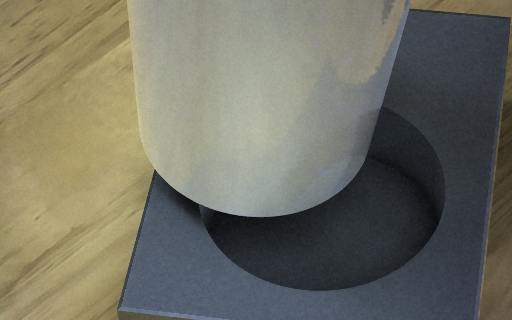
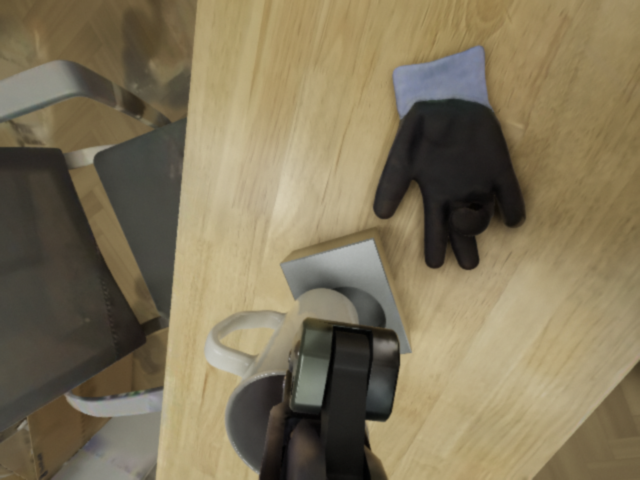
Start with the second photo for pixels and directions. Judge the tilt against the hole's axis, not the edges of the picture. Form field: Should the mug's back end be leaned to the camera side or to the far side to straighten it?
The back end should be leaned 5° to the far side.
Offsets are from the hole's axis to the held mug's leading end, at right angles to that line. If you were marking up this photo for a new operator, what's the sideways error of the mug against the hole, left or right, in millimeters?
Left, 23.9 mm
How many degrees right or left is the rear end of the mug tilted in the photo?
5° right.
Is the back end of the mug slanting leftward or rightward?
It slants rightward.
